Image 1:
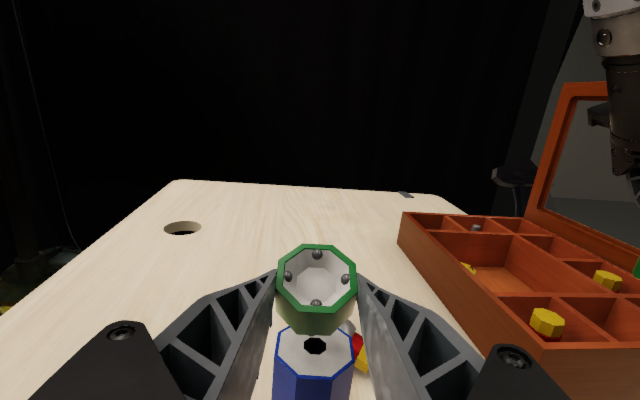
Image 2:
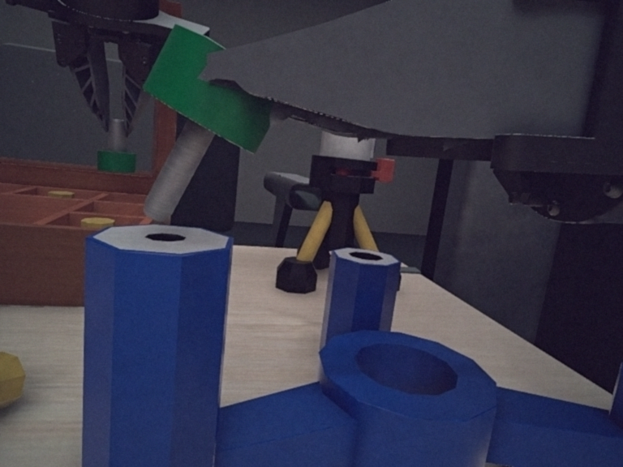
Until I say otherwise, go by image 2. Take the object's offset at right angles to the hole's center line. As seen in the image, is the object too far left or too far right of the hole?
Too far left

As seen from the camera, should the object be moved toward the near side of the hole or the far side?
far

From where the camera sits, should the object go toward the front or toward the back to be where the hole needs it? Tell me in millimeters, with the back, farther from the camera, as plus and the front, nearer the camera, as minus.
+1.7 mm

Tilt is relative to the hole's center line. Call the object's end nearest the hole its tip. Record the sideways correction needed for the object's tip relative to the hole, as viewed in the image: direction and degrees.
Right, 23°

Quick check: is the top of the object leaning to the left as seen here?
No.
